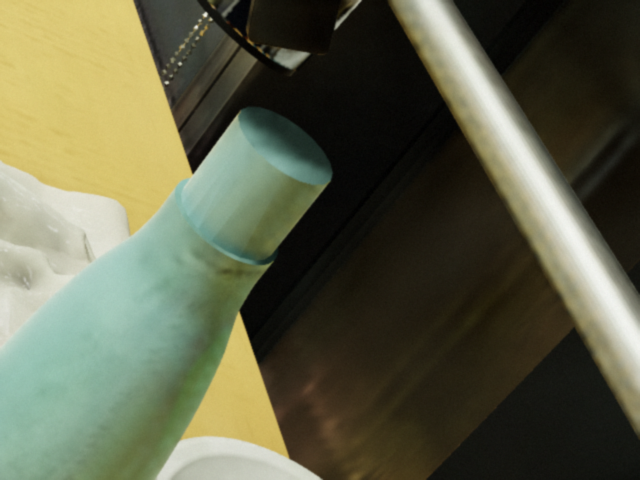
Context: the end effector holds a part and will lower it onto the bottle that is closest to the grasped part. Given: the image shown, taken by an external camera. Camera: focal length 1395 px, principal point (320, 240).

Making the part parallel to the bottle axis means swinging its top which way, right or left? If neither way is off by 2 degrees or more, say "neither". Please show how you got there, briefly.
Bottom at (241, 31)
10 mm back along its center line: (265, 4)
If it were straight, that would be at (262, 4)
The difference has a component of 3.0 px right
At about 3.68 px/mm, that's 3.0 / 3.68 = 0.8 mm
Its top leans asin(0.8 / 10) = 5° that way, so its bottom points left
So: left
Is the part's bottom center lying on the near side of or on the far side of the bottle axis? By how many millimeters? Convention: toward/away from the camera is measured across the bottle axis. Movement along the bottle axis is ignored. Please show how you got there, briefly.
Bottom at (241, 31), bottle at (286, 144)
Gap along the axis ≈ 17.8 mm
Pushed straight on, it lands at (207, 79)
Its miss has a component of 3.9 px to the far side
Scale that way ≈ 1.41 px/mm
Offset = 3.9 / 1.41 = 2.8 mm
So: far side, 2.8 mm
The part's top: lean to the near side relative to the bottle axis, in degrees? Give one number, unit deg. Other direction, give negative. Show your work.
Bottom at (241, 31)
10 mm back along its center line: (265, 4)
If it were straight, that would be at (262, 4)
The difference has a component of 2.1 px to the far side
At about 1.23 px/mm, that's 2.1 / 1.23 = 1.7 mm
Its top leans asin(1.7 / 10) = 10° that way, so its bottom points to the near side
So: -10
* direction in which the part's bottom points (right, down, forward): [-0.66, 0.70, 0.27]
